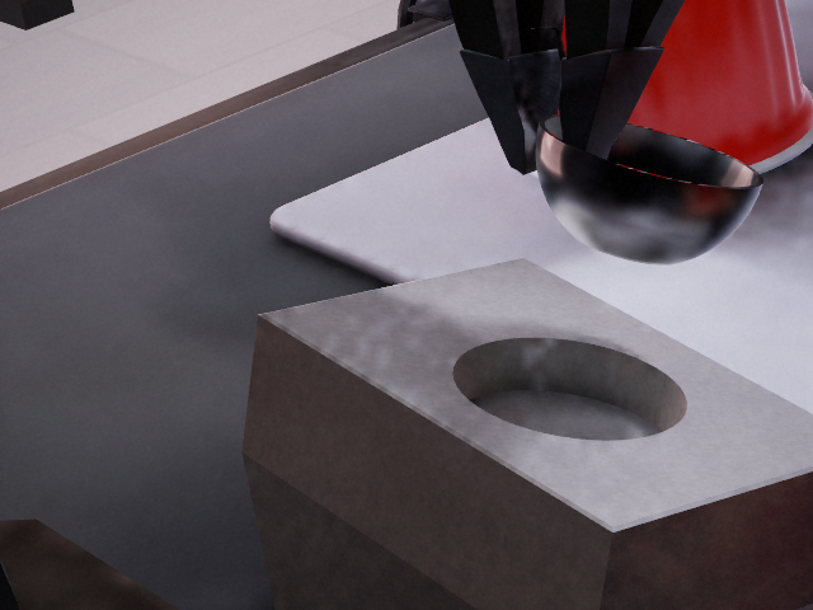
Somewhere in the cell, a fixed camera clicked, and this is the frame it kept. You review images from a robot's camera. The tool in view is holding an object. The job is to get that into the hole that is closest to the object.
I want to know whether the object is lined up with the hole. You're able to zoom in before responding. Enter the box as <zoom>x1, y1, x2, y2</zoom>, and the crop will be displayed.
<zoom>343, 20, 813, 490</zoom>
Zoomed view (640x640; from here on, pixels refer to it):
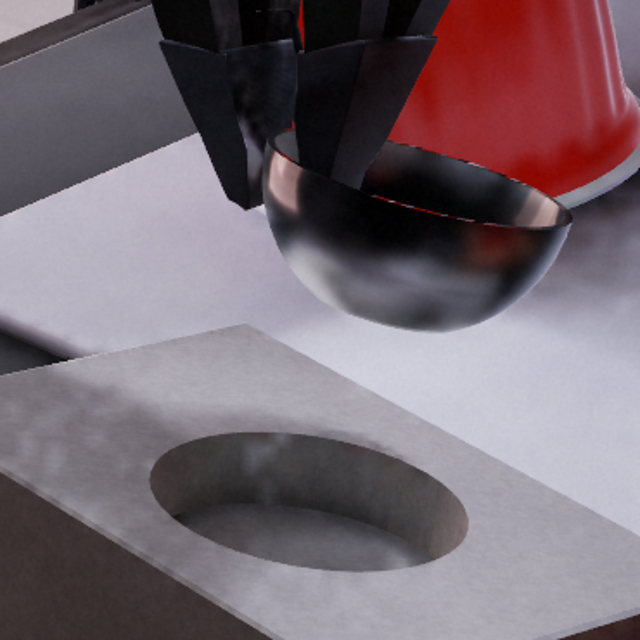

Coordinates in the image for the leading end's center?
(383,307)

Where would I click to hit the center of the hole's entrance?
(309,499)

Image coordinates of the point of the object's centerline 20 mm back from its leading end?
(415,191)

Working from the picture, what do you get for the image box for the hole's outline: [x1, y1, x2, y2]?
[150, 432, 468, 571]

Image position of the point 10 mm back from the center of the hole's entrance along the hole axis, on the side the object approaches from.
(318,443)

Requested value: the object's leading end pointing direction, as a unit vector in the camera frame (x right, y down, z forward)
[-0.24, 0.93, 0.26]

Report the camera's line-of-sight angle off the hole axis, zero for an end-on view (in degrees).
66°

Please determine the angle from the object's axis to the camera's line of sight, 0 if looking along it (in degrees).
77°

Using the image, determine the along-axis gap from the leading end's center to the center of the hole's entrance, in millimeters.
29.5 mm

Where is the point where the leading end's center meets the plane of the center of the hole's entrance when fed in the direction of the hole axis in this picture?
(355,470)

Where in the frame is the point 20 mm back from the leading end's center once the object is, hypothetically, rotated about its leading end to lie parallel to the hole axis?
(402,193)

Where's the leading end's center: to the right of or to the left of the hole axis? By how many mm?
Right, 6.8 mm

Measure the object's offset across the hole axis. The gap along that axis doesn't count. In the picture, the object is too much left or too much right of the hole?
Too much right

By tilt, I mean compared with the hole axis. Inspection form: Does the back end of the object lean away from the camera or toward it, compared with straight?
The back end leans 8° away from the camera.

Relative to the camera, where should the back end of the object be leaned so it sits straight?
Toward the camera

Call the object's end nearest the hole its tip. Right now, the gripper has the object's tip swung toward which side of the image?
Left

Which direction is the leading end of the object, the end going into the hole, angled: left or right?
left

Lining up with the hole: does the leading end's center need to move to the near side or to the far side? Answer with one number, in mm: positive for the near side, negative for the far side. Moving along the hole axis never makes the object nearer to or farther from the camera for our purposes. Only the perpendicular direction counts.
14.6
